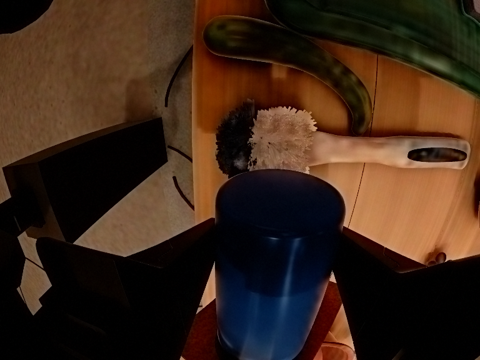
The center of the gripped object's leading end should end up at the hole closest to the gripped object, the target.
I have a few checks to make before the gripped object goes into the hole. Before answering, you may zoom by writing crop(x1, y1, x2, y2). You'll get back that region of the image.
crop(170, 120, 410, 360)
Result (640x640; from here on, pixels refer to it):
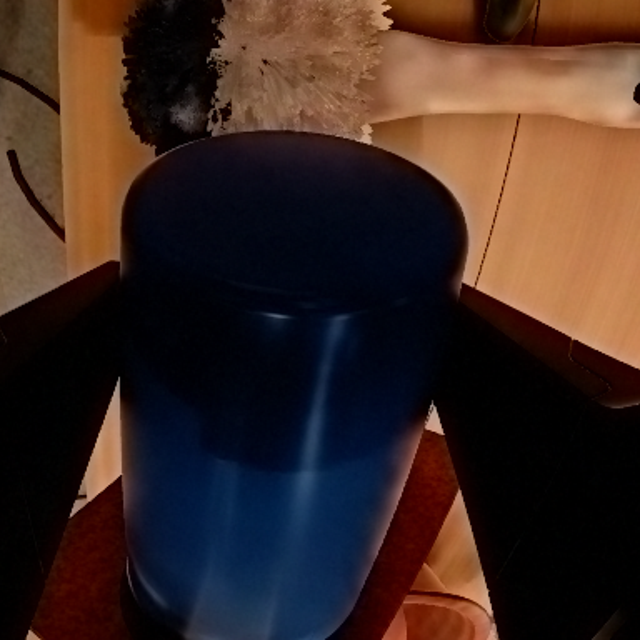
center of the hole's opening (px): (233, 587)
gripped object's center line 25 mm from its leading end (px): (255, 509)
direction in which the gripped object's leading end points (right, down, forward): [-0.01, 0.91, 0.42]
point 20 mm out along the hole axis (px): (236, 552)
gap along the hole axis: 17 mm
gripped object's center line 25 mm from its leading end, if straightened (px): (253, 504)
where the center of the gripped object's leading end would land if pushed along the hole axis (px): (243, 587)
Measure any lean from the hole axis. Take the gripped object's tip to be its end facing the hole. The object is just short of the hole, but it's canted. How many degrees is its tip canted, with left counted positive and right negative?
+2°
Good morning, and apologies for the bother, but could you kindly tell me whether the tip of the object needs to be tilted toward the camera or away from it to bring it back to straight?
Toward
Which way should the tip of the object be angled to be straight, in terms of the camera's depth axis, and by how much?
Toward the camera, 3°
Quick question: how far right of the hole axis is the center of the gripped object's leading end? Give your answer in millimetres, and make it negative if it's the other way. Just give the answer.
3
